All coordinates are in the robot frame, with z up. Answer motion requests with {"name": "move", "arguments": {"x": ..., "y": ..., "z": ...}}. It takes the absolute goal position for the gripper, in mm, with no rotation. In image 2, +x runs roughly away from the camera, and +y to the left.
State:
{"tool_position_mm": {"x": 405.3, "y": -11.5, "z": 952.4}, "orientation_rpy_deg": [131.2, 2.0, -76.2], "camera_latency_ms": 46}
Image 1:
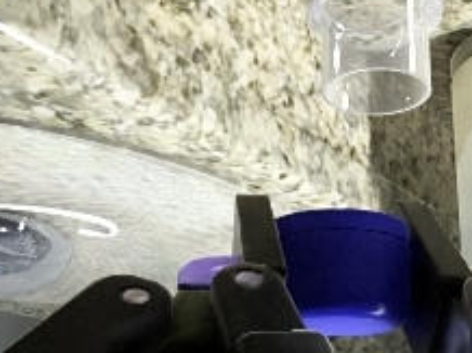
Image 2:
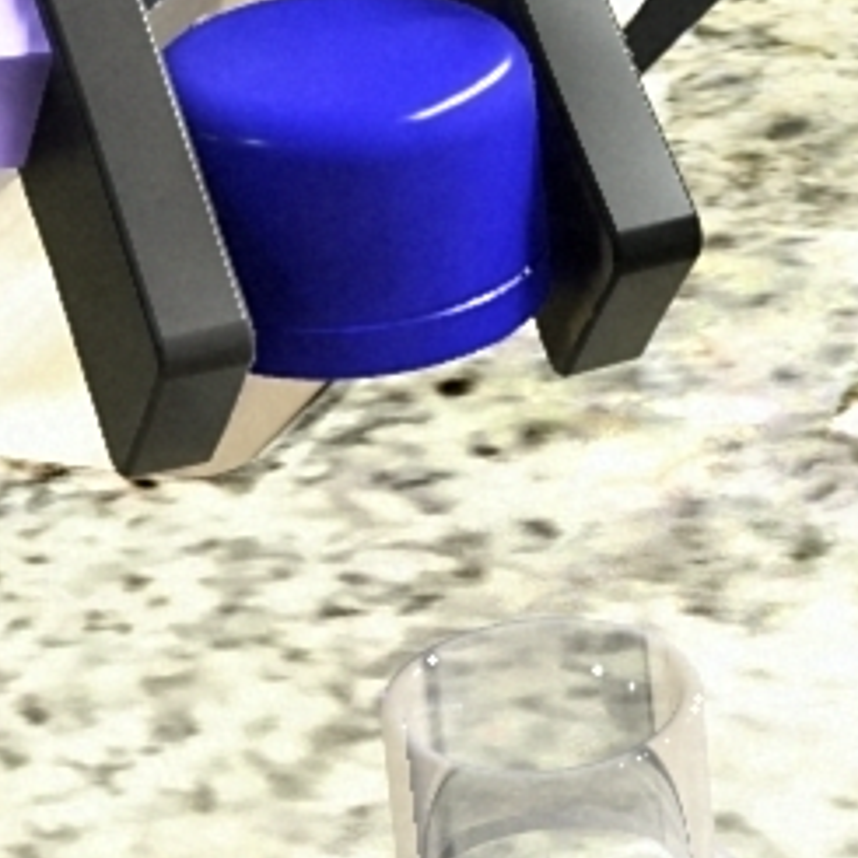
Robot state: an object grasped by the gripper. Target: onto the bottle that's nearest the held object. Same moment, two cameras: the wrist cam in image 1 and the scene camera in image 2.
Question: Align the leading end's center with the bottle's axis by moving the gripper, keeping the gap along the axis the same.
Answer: {"name": "move", "arguments": {"x": 403.0, "y": -22.6, "z": 952.4}}
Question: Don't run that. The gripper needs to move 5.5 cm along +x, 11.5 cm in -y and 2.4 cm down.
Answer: {"name": "move", "arguments": {"x": 460.3, "y": -126.5, "z": 928.4}}
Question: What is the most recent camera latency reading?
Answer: 46 ms
